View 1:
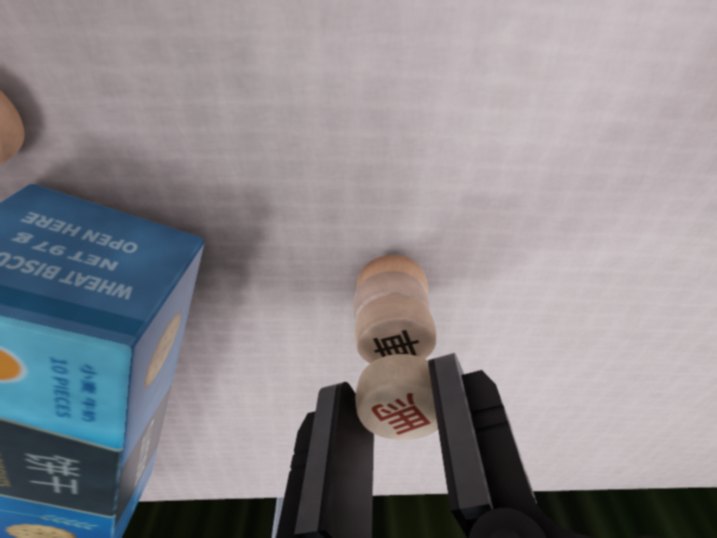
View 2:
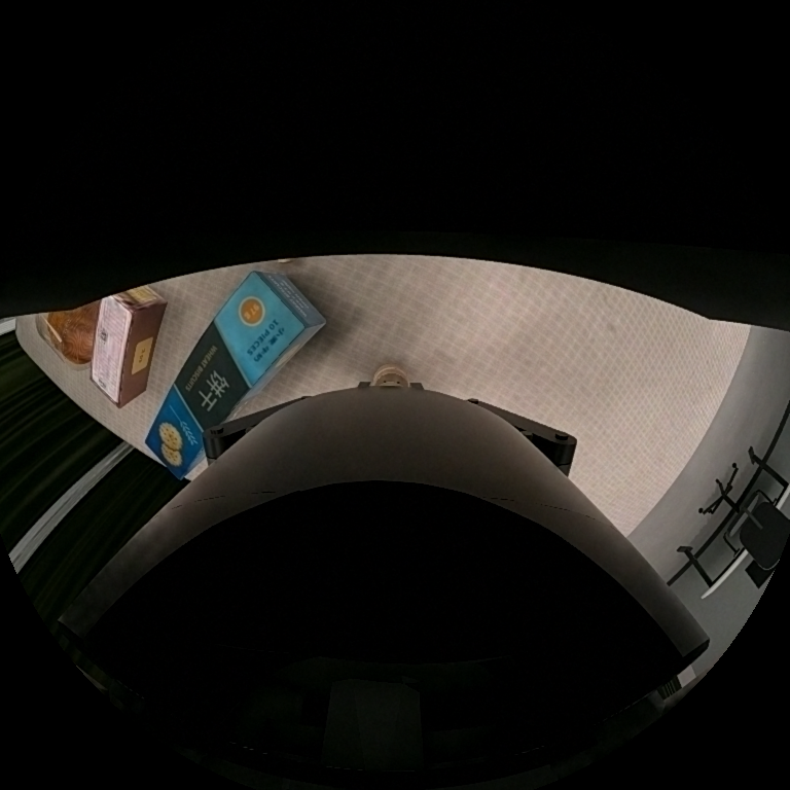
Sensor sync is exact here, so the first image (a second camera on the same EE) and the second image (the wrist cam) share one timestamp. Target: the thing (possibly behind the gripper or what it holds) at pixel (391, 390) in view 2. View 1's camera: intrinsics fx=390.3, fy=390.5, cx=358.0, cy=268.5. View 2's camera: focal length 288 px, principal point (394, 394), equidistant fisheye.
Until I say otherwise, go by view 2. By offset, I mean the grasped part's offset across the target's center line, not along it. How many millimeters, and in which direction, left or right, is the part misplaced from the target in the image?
1 mm, left

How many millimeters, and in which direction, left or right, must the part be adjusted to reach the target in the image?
1 mm, right

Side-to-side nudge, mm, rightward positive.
1 mm

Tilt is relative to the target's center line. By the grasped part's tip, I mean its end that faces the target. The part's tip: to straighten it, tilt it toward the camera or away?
Toward, by 8°.

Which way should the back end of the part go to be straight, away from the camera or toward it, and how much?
Away from the camera, 8 degrees.

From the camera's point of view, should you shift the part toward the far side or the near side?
The near side

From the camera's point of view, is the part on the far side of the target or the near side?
The far side
